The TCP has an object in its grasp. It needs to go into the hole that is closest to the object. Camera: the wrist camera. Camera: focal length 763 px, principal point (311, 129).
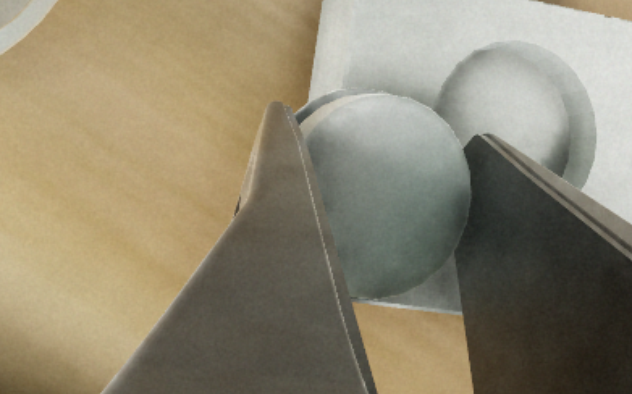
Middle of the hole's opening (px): (516, 133)
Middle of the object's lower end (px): (353, 186)
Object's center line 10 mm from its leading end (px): (375, 195)
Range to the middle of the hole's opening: 13.4 cm
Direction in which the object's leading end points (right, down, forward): [-0.27, -0.06, 0.96]
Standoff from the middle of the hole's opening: 2.6 mm
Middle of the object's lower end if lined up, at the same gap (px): (523, 132)
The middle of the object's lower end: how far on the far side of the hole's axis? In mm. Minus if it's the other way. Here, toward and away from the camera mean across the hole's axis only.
-30.0
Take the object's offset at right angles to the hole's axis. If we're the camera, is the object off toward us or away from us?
toward us
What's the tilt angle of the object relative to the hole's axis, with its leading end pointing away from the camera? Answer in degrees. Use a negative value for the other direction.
-3
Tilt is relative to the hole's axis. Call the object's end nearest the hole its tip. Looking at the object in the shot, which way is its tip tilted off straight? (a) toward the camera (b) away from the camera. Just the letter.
a
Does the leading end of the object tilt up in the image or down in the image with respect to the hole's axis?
Up
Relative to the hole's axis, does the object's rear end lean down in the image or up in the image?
Down
